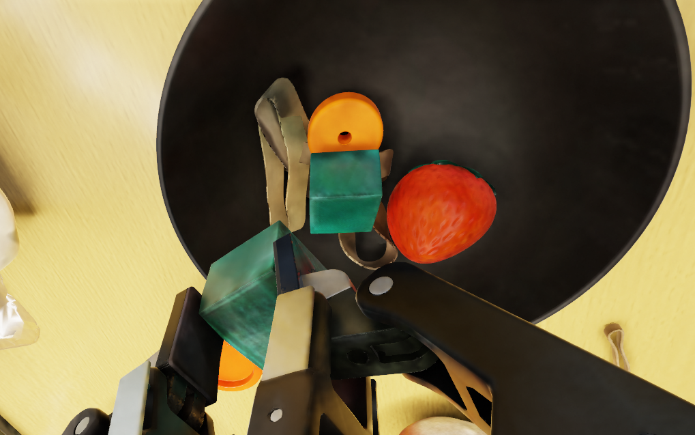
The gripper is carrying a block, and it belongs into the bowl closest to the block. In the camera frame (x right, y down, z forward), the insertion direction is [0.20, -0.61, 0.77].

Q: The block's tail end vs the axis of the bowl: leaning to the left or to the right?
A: Right

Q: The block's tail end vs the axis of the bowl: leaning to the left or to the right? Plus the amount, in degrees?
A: 7° right

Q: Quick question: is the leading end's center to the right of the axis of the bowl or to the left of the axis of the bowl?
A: Left

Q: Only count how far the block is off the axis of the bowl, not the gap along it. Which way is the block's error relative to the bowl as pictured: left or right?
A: Left

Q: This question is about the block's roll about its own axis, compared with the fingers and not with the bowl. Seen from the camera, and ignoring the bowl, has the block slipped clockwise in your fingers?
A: No

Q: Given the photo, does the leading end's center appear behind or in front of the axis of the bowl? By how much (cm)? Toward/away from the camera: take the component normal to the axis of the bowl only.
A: 3.09 cm behind

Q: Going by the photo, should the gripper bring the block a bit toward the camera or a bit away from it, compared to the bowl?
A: A bit toward the camera, 30.9 mm.

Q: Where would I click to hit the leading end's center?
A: (275, 273)

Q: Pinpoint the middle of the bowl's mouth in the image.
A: (378, 202)

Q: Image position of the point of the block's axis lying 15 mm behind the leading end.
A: (273, 298)

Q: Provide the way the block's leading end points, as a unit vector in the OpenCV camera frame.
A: [0.08, -0.63, 0.78]

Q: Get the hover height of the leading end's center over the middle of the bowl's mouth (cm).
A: 1.05

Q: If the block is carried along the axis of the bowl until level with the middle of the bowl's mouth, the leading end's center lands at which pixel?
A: (279, 257)
